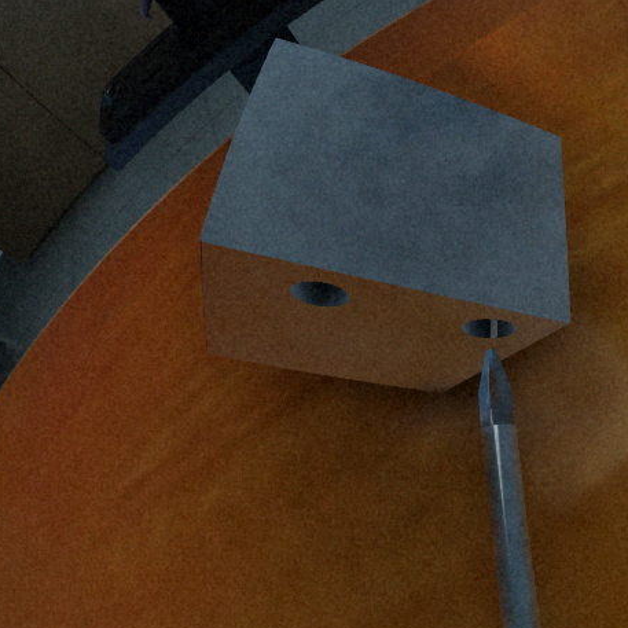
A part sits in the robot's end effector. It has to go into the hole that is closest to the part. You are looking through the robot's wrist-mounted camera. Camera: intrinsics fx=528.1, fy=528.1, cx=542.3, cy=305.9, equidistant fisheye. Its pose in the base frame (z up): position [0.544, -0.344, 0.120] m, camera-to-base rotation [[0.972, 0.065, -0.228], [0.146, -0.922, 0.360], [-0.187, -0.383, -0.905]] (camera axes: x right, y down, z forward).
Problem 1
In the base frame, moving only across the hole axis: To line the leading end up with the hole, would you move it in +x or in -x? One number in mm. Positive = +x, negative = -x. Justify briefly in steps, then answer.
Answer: Move right ≈ -0.3 mm, along [0.94, 0.17, -0.28]
Move away from the camera ≈ 5.3 mm, along [-0.28, -0.05, -0.96]
x: -0.3 × 0.94 + 5.3 × -0.28 = -1.8 mm
Answer: -1.8
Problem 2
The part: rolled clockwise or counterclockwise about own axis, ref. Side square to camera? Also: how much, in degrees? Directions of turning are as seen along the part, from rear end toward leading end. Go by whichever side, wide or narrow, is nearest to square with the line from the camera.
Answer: Clockwise, 29°
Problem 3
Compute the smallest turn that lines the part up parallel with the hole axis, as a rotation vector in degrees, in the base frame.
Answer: [-1, 0, -5]
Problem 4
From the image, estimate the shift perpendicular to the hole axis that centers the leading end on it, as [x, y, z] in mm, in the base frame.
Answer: [-1.8, -0.3, -5.0]
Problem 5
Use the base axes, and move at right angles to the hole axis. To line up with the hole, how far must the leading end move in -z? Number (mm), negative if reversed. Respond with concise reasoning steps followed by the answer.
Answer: Move right ≈ -0.3 mm, along [0.94, 0.17, -0.28]
Move away from the camera ≈ 5.3 mm, along [-0.28, -0.05, -0.96]
z: -0.3 × -0.28 + 5.3 × -0.96 = -5.0 mm
Answer: 5.0
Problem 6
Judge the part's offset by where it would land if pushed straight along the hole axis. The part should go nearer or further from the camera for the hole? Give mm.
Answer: Further, 5.3 mm.
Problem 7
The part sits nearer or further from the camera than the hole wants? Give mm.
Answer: Nearer, 5.3 mm.
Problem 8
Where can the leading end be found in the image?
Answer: [490, 349]
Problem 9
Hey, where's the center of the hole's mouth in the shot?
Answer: [488, 329]
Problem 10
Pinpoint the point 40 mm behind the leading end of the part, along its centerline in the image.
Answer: [518, 598]
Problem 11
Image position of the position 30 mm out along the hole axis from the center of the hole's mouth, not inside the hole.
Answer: [488, 501]
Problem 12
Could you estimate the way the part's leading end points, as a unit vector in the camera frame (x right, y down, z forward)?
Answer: [-0.12, -0.92, 0.38]
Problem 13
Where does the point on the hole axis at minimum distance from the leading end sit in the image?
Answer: [488, 359]
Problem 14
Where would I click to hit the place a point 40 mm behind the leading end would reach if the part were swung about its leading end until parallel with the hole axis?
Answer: [492, 600]
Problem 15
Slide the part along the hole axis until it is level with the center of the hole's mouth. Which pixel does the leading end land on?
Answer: [491, 317]
